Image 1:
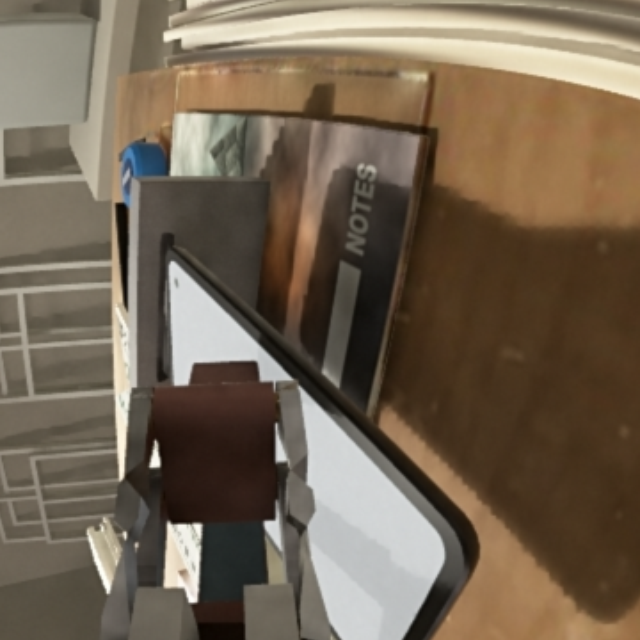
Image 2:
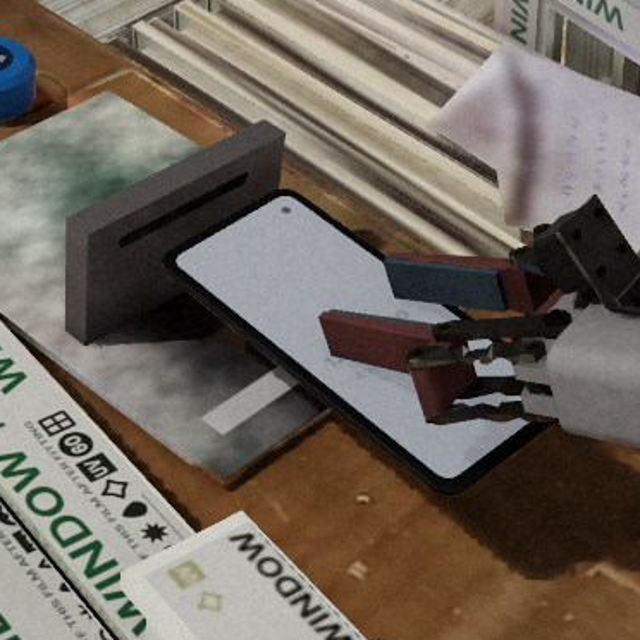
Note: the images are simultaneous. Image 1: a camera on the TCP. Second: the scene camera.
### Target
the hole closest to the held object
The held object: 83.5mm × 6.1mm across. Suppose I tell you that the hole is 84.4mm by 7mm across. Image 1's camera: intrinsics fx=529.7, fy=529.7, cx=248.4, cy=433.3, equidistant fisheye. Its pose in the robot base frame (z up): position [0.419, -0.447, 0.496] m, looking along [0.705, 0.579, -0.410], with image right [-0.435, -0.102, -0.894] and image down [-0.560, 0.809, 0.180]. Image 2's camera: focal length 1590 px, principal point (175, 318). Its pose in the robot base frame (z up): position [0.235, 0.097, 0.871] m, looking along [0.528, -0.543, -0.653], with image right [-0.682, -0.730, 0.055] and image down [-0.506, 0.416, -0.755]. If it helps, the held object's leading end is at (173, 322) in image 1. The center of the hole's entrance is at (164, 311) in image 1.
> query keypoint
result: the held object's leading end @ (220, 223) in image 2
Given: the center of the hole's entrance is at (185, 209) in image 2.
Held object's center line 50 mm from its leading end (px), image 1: (215, 375)
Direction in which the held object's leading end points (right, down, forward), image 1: [-0.45, -0.59, 0.67]
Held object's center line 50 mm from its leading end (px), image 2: (293, 279)
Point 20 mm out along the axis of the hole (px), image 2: (214, 229)
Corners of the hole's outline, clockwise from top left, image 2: (119, 237), (248, 171), (247, 182), (119, 249)
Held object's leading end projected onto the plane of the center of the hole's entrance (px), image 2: (190, 202)
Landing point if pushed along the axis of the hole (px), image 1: (160, 306)

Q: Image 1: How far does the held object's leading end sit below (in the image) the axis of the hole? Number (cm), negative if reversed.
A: -0.33

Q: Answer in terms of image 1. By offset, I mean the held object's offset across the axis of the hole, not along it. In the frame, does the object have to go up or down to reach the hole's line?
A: It has to go down in the frame.

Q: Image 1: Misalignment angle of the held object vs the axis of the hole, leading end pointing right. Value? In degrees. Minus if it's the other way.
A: -1

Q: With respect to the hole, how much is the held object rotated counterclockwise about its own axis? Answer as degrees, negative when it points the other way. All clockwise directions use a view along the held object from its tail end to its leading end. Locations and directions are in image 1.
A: 5

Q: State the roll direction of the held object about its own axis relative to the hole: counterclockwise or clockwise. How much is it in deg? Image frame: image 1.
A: Counterclockwise, 5°

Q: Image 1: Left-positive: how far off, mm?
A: 2.1 mm

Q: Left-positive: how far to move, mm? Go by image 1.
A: -2.1 mm

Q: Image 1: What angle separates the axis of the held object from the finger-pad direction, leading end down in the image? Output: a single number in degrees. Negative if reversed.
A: -9

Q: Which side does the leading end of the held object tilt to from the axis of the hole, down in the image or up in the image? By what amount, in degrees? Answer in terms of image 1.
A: Up, 3°

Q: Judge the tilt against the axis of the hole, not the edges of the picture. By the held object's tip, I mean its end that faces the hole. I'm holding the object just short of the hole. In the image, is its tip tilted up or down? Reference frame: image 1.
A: Up
